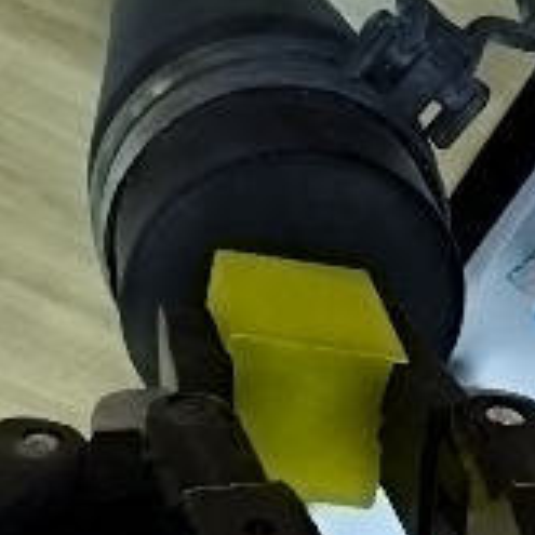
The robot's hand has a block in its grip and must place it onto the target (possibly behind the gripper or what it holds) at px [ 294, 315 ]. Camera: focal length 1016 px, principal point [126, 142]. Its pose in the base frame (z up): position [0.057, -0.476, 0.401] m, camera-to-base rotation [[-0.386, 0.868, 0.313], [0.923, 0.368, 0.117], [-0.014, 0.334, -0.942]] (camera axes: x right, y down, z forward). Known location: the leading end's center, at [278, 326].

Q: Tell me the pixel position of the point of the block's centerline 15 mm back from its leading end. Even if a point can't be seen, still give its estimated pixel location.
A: [289, 374]
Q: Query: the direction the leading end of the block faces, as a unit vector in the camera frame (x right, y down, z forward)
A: [0.02, -0.34, 0.94]
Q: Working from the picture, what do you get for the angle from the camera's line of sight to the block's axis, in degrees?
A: 31
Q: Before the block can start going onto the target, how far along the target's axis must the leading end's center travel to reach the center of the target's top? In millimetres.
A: 9.9 mm
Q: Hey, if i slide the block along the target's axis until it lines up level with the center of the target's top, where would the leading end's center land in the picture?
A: [271, 299]
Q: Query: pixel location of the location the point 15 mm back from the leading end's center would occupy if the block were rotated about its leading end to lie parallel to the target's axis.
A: [290, 374]
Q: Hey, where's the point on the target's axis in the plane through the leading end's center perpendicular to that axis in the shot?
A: [302, 343]
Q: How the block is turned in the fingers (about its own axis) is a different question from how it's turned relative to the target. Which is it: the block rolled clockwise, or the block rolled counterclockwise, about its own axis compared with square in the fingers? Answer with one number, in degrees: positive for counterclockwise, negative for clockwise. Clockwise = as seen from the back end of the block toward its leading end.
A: -6
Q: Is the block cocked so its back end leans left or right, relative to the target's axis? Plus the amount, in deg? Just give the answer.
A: 0°
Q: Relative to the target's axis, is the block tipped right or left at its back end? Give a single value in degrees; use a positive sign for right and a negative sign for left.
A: 0
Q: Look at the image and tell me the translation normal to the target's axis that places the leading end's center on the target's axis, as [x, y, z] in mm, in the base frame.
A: [1.3, 5.2, 0.0]
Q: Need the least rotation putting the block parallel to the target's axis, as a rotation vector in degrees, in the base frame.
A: [0, 0, 0]
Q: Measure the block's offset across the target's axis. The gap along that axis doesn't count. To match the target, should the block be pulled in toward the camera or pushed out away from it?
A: Pushed out
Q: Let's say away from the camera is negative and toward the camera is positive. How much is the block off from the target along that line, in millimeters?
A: +4.3 mm
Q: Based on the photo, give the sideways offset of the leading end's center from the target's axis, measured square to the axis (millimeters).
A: 5.4
